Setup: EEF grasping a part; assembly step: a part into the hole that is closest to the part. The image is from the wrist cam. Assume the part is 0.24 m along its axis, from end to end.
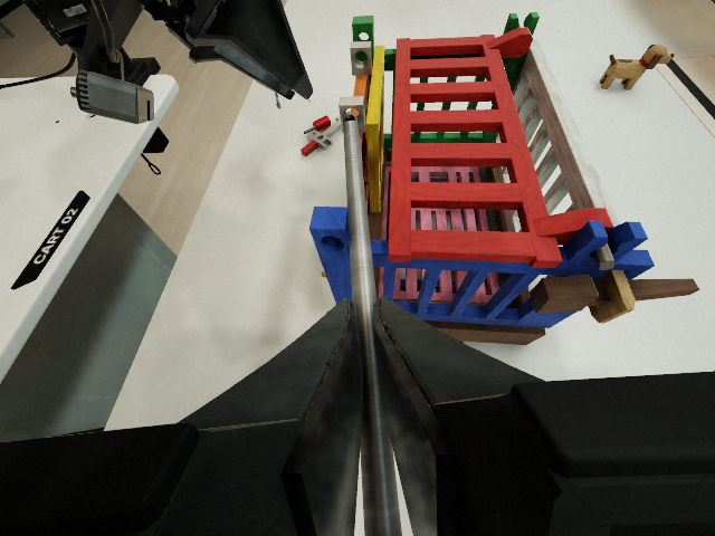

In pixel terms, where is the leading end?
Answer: (349, 115)

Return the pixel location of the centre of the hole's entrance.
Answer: (352, 116)

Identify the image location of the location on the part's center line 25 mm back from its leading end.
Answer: (351, 140)

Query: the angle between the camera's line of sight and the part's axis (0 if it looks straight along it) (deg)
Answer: 27

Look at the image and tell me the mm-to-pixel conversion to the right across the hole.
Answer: 1.7

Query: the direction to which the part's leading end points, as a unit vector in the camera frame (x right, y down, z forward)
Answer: [-0.06, -0.82, 0.57]

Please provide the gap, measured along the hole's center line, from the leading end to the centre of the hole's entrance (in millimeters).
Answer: 4.0

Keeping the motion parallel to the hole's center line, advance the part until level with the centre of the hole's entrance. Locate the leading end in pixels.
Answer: (350, 111)

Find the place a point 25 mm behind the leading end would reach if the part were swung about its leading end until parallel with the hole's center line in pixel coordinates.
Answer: (344, 144)

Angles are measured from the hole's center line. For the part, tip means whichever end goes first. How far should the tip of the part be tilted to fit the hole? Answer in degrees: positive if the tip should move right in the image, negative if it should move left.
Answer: +7°

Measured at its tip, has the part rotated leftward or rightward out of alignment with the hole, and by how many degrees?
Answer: Leftward, 7°

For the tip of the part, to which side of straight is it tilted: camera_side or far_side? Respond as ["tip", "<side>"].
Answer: ["tip", "far_side"]

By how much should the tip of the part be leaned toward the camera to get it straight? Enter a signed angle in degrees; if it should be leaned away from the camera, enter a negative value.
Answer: 7°

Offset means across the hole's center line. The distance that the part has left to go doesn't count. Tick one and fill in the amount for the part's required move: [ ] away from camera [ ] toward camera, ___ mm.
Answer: Away from camera, 3.1 mm

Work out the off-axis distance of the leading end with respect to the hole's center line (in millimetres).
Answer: 3.4
